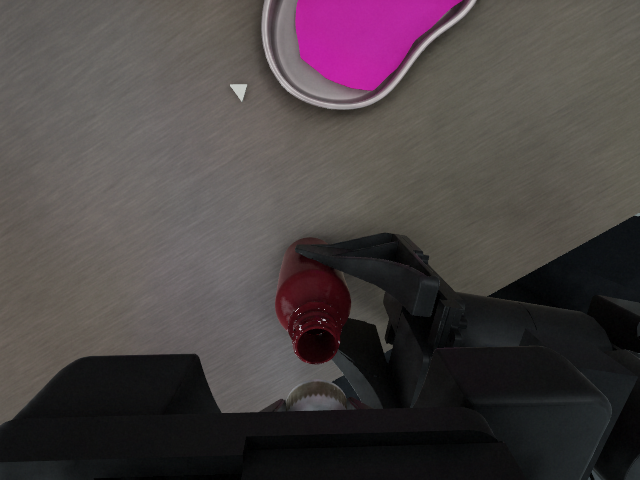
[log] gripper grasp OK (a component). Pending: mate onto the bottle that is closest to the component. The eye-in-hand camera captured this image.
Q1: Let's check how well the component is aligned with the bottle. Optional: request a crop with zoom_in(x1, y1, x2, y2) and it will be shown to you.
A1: zoom_in(240, 290, 400, 450)
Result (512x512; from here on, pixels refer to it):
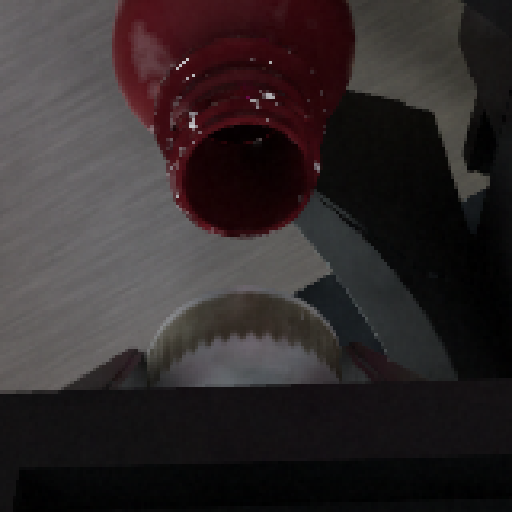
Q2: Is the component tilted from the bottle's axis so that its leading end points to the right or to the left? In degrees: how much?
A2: right, 1°
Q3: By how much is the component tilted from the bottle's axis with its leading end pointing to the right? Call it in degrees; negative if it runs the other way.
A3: 1
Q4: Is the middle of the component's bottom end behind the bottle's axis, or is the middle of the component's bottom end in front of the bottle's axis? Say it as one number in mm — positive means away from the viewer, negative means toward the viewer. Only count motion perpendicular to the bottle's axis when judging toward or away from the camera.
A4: 15.9
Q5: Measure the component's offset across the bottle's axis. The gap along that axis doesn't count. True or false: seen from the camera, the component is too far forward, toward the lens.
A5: False
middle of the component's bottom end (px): (244, 371)
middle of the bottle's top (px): (245, 179)
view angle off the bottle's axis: 34°
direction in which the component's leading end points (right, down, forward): [-0.04, -0.23, 0.97]
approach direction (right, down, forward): [-0.06, -0.26, 0.96]
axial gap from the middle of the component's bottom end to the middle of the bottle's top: 25.4 mm
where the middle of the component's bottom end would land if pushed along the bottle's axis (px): (237, 259)
